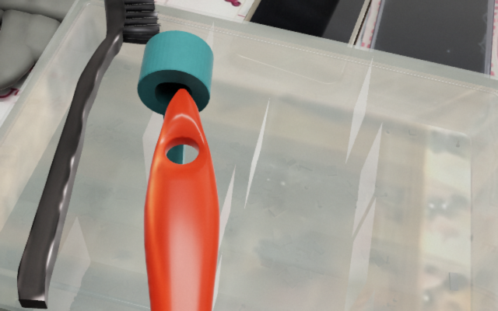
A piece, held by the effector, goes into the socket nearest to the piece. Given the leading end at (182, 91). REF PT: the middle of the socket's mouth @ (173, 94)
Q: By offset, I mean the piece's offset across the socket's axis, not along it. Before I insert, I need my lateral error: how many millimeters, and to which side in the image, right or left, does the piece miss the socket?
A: 2.9 mm, right
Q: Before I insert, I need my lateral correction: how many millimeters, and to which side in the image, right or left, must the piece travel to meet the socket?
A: 2.9 mm, left
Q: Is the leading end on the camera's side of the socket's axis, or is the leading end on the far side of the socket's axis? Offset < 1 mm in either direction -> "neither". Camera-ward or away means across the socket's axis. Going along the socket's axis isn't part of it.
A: Camera's side
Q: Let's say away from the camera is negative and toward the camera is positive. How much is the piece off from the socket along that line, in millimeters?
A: +2.8 mm
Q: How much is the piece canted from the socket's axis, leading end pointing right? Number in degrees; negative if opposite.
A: -5.4
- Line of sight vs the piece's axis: 48.0°
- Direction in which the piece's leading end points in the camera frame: [-0.06, -0.81, 0.58]
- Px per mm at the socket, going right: 2.9
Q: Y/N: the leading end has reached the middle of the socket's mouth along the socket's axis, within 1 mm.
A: Yes
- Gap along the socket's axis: 0.05 cm
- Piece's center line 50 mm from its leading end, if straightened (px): (165, 218)
